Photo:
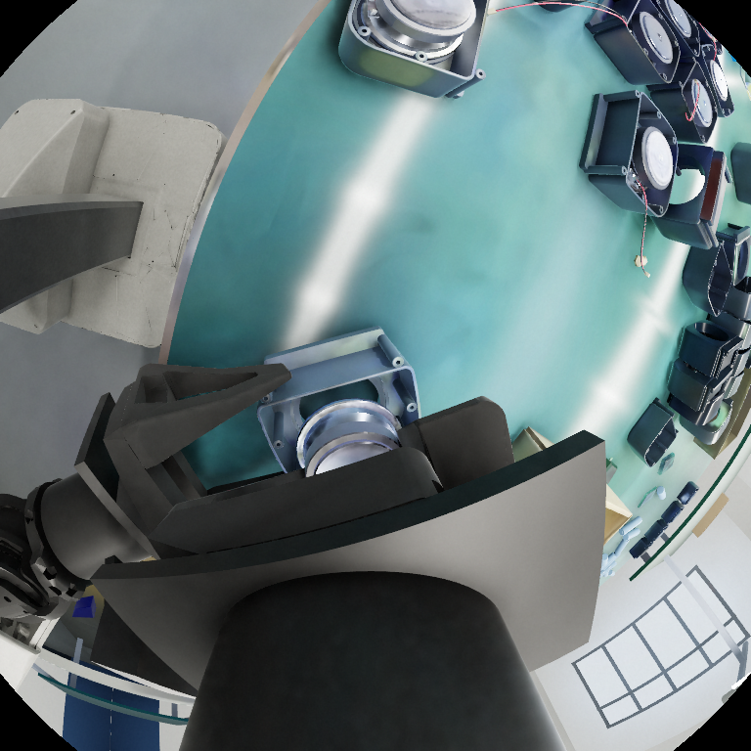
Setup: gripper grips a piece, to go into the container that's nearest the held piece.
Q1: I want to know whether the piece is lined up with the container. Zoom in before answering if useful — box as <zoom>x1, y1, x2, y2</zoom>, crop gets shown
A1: <zoom>180, 250, 460, 530</zoom>
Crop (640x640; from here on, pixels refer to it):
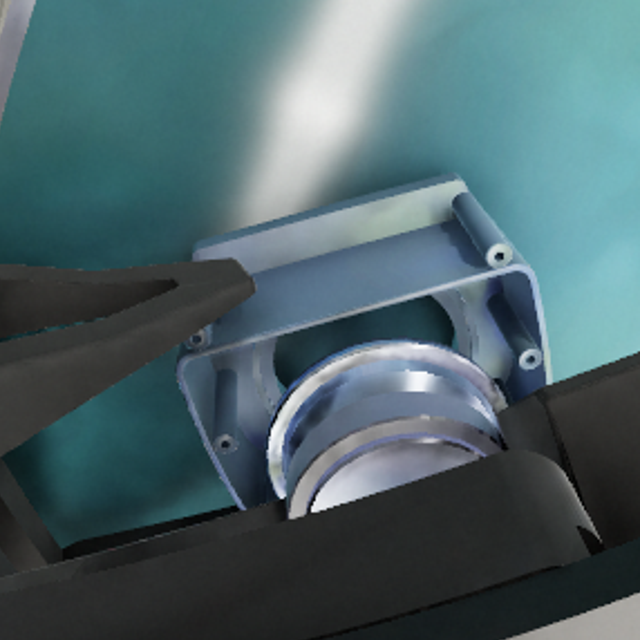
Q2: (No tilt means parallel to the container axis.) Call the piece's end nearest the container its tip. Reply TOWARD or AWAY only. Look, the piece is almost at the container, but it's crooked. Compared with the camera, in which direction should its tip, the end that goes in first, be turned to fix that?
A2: TOWARD
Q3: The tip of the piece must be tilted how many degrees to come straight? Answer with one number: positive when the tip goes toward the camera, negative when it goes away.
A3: +4.5°
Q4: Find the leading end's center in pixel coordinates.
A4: x=389, y=444
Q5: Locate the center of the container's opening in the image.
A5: x=382, y=420
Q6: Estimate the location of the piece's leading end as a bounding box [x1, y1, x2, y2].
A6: [267, 336, 505, 535]
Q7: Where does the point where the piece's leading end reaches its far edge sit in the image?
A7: x=412, y=531
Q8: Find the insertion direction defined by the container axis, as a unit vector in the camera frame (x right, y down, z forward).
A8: [-0.23, -0.46, 0.86]
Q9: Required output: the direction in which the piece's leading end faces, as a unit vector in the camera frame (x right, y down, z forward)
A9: [-0.21, -0.39, 0.90]
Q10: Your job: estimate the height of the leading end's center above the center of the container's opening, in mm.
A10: 8.7 mm
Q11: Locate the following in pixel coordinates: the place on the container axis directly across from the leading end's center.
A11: x=389, y=444
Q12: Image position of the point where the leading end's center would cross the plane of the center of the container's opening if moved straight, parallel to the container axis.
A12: x=382, y=420
